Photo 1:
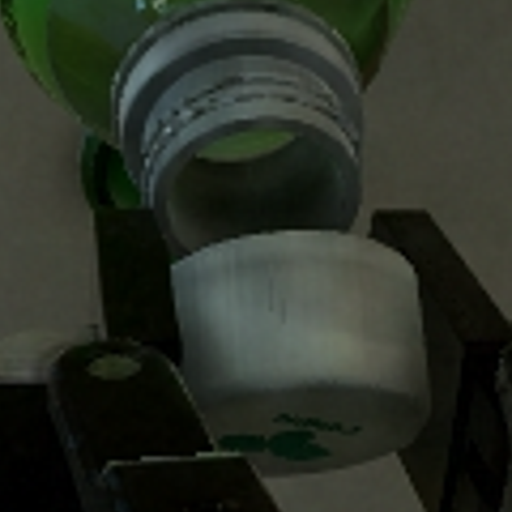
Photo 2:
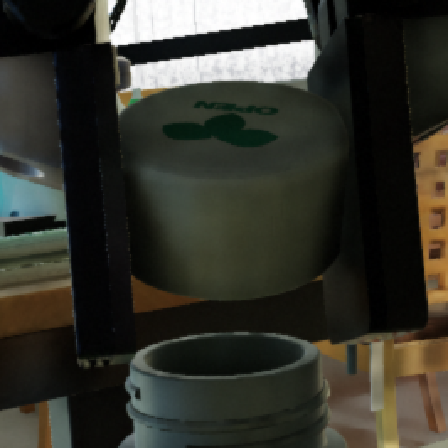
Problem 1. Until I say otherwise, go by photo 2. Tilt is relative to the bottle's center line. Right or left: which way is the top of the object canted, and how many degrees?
Right, 3 degrees
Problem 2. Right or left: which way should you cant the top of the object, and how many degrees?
Left, 3 degrees
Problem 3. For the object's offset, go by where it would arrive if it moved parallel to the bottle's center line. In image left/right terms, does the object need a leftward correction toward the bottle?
Yes
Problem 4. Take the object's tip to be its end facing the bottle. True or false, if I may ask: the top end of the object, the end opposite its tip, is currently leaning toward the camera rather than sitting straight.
True
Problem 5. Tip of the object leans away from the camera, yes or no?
Yes
